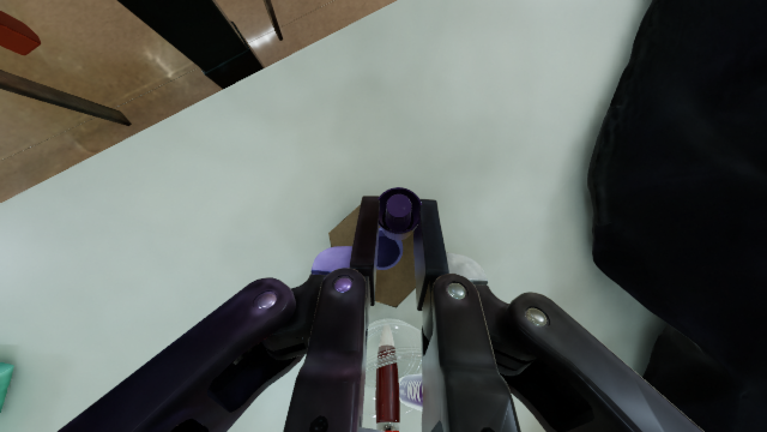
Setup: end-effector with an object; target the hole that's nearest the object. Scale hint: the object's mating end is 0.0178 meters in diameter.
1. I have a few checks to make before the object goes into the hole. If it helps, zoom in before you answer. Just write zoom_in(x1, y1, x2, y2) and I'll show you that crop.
zoom_in(340, 170, 460, 290)
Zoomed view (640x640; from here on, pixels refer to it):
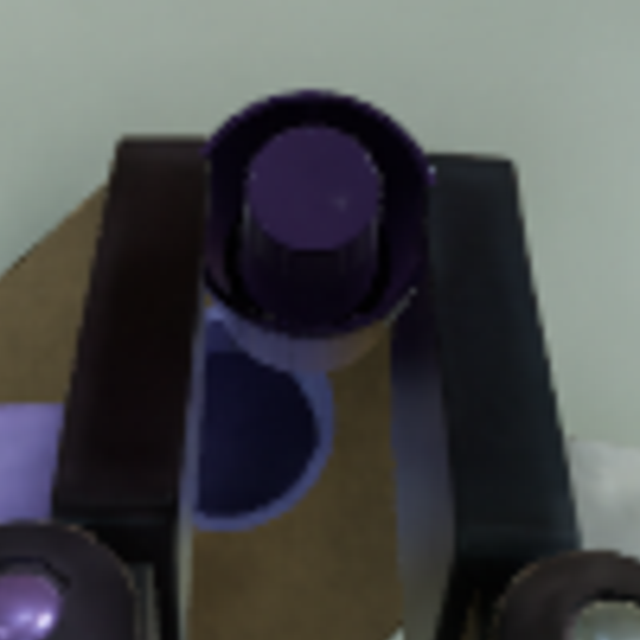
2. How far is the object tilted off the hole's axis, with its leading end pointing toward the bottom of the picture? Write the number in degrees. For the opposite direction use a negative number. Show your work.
Leading end at (305, 286)
20 mm back along its center line: (310, 221)
If it were straight, that would be at (308, 224)
The difference has a component of 2.9 px toward the top of the picture
At about 13.12 px/mm, that's 2.9 / 13.12 = 0.2 mm
Its tail end leans asin(0.2 / 20) = 1° that way, so its leading end points toward the bottom of the picture
Final answer: 1
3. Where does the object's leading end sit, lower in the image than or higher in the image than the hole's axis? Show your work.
Leading end at (305, 286), hole at (222, 416)
Gap along the axis ≈ 15.2 mm
Pushed straight in, it lands at (304, 321)
Its miss has a component of 94.6 px toward the top of the picture
Scale that way ≈ 10.18 px/mm
Offset = 94.6 / 10.18 = 9.3 mm
Final answer: higher
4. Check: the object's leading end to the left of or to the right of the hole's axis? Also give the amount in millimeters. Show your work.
Leading end at (305, 286), hole at (222, 416)
Gap along the axis ≈ 15.2 mm
Pushed straight in, it lands at (304, 321)
Its miss has a component of 82.4 px to the right
Scale that way ≈ 10.29 px/mm
Offset = 82.4 / 10.29 = 8.0 mm
Final answer: right, 8.0 mm
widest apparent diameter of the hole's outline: 198 px
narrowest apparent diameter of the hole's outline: 195 px
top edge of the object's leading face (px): (304, 200)
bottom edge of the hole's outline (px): (222, 517)
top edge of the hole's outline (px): (222, 320)
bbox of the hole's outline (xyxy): [124, 320, 321, 516]
